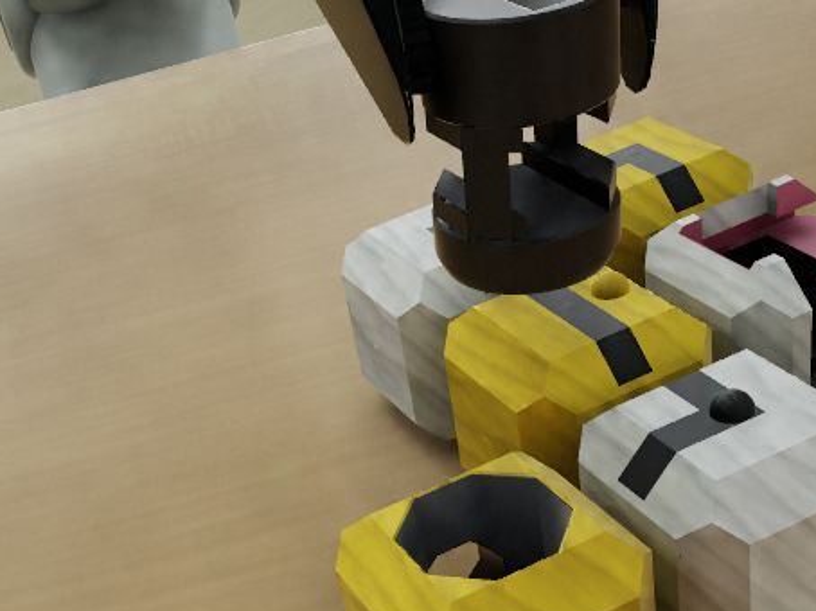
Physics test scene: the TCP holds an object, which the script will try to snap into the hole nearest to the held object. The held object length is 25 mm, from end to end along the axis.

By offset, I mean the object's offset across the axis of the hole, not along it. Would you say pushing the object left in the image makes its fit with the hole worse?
No

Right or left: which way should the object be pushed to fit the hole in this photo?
It should be pushed to the left.

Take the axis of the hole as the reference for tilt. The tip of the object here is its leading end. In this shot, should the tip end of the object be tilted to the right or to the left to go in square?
It should be tilted to the right.

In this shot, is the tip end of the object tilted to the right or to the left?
It's tilted to the left.

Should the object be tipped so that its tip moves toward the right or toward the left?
Its tip should move toward the right.
